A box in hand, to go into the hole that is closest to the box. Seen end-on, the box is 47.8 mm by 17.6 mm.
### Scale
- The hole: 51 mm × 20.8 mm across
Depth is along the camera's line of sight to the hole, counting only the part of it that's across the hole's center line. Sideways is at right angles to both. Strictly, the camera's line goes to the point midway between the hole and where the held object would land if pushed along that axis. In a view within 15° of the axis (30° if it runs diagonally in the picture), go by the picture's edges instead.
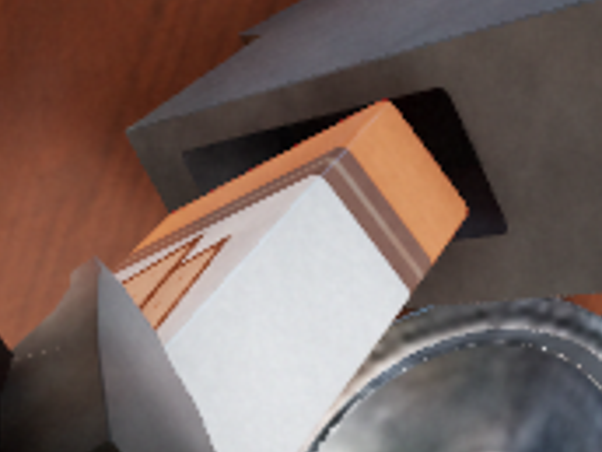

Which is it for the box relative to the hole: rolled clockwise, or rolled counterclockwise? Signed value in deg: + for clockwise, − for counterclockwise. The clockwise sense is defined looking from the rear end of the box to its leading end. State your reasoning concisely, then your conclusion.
Across its leading end, its midline runs from (268, 158) to (346, 259)
Matched to the hole, that would run from (276, 155) to (338, 261)
So it's rolled about 11° counterclockwise
Answer: -11

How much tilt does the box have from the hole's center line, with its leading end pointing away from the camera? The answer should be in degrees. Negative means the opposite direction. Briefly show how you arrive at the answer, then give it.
Leading end at (308, 209)
30 mm back along its center line: (181, 353)
If it were straight, that would be at (164, 340)
The difference has a component of 2.8 px towards the camera
At about 4.27 px/mm, that's 2.8 / 4.27 = 0.7 mm
Its rear end leans asin(0.7 / 30) = 1° that way, so its leading end points away from the camera
Answer: 1

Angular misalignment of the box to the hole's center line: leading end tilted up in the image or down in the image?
Up

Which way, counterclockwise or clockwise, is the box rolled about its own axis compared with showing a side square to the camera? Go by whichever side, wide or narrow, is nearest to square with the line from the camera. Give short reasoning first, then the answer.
Across its leading end, its midline runs from (268, 158) to (346, 259)
Square to the camera, that would run from (259, 166) to (357, 252)
So it's rolled about 16° clockwise
Answer: Clockwise
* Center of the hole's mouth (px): (329, 188)
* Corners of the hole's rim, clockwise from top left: (178, 152), (445, 85), (511, 233), (241, 266)
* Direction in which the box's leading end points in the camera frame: [0.52, -0.57, 0.64]
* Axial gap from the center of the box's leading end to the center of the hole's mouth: 4.8 mm
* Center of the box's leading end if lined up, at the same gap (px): (309, 206)
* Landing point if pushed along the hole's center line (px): (327, 191)
